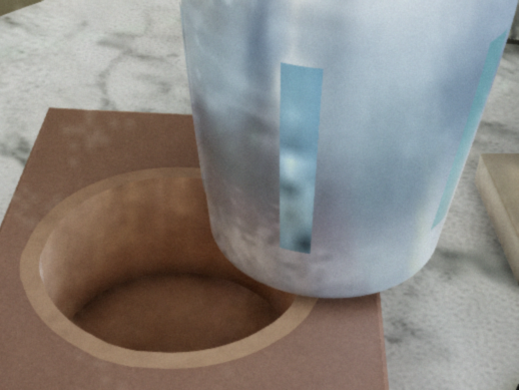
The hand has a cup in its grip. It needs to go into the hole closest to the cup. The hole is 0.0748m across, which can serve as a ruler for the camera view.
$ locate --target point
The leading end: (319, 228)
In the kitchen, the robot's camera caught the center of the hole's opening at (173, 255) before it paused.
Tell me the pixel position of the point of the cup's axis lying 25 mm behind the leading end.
(327, 155)
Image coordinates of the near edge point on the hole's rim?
(159, 353)
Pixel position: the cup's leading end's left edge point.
(211, 223)
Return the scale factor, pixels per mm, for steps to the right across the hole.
3.6
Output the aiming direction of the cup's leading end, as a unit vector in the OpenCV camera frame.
[0.00, 0.78, 0.63]
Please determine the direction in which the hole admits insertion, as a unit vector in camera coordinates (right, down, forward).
[0.00, 0.77, 0.64]
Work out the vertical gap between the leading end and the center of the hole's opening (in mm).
1
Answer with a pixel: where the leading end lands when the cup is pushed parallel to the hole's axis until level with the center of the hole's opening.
(319, 230)
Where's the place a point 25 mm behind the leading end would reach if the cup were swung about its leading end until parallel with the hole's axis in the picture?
(327, 156)
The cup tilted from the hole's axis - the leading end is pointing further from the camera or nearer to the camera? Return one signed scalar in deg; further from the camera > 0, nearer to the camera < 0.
-1
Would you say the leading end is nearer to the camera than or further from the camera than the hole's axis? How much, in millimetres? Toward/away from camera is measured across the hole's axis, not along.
14 mm further
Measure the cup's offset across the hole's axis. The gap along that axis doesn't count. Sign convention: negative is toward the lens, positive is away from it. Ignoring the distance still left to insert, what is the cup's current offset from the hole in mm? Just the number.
14
